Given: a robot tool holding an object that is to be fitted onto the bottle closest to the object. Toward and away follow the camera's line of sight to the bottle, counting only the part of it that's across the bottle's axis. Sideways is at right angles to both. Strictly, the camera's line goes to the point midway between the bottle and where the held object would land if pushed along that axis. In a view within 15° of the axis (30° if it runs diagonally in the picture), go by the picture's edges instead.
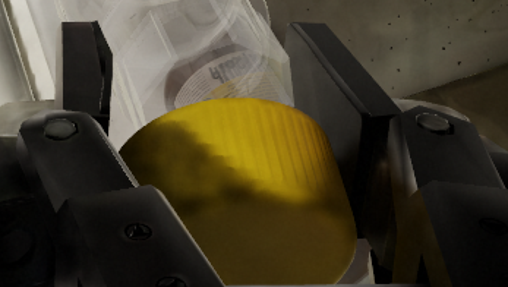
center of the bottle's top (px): (215, 106)
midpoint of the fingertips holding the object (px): (189, 67)
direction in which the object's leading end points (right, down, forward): [-0.05, -0.64, 0.77]
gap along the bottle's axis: 14.0 mm
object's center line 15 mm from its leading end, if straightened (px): (254, 245)
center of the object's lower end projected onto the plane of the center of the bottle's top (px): (192, 112)
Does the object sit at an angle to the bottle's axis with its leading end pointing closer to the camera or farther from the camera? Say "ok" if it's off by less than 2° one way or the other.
closer
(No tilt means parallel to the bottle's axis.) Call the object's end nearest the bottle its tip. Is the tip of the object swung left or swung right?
It's swung right.
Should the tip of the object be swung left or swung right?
It should be swung left.
